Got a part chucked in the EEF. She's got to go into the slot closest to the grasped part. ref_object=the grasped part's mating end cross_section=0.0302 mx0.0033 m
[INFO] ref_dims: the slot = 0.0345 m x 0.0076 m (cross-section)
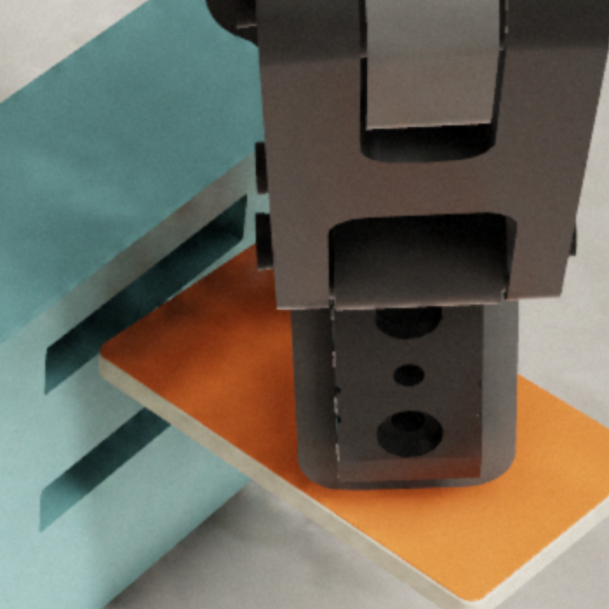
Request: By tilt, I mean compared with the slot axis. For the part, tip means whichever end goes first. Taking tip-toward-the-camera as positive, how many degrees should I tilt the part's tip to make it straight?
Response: 6 degrees

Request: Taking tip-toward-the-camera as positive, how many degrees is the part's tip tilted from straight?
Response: -6 degrees

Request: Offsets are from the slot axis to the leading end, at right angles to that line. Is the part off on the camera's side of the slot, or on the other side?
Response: the other side

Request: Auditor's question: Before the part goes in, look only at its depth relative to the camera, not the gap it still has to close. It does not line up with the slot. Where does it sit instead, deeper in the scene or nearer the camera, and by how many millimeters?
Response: Deeper in the scene, 3.1 mm

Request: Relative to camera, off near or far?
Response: Far

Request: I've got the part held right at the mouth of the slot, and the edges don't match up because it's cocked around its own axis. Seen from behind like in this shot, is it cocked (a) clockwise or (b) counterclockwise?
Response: a

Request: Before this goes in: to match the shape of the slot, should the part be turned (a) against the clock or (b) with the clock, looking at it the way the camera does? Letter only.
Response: a

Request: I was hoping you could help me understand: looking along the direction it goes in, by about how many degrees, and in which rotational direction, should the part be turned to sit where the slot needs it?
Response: 2° counterclockwise

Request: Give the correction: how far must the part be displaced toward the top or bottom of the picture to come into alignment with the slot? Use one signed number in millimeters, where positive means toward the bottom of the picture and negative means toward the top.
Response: +1.9 mm

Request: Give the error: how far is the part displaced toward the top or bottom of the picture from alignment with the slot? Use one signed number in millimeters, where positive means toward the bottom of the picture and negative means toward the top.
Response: -1.9 mm

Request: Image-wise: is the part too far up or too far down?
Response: Too far up
